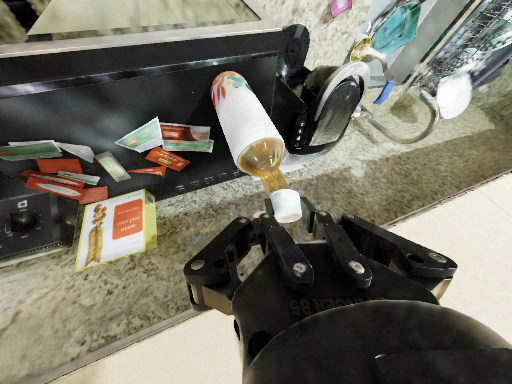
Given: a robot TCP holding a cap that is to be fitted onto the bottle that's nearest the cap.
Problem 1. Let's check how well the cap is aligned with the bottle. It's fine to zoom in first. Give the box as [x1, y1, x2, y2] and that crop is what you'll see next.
[230, 140, 330, 240]
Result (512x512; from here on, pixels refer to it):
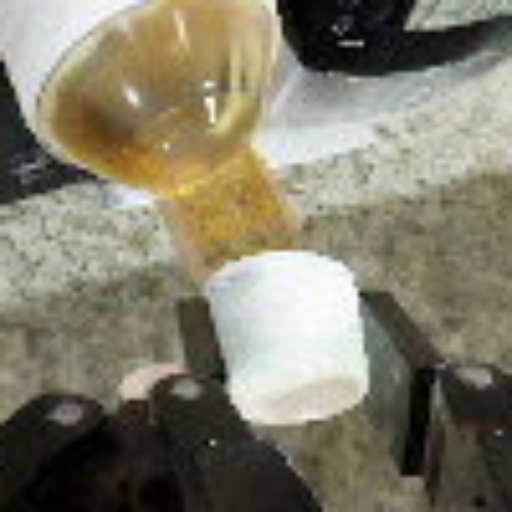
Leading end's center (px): [276, 289]
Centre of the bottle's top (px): [247, 257]
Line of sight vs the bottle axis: 67.0°
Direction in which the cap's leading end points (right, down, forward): [0.02, -0.85, 0.52]
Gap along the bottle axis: 8.7 mm
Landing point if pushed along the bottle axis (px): [259, 256]

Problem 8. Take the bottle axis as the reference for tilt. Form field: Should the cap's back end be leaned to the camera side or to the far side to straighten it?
The back end should be leaned 11.3° to the far side.

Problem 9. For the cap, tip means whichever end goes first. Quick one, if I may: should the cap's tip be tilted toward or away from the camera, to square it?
Toward

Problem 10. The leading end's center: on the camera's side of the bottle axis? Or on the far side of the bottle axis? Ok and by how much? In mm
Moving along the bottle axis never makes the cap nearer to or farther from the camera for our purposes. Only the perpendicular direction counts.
Unclear from this view: probably between 3.0 mm to the camera's side and 9.0 mm to the far side. I'd look again from closer, or from another side.

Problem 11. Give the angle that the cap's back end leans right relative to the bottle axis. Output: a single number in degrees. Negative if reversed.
-19.2

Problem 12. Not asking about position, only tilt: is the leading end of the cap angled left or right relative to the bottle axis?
Right
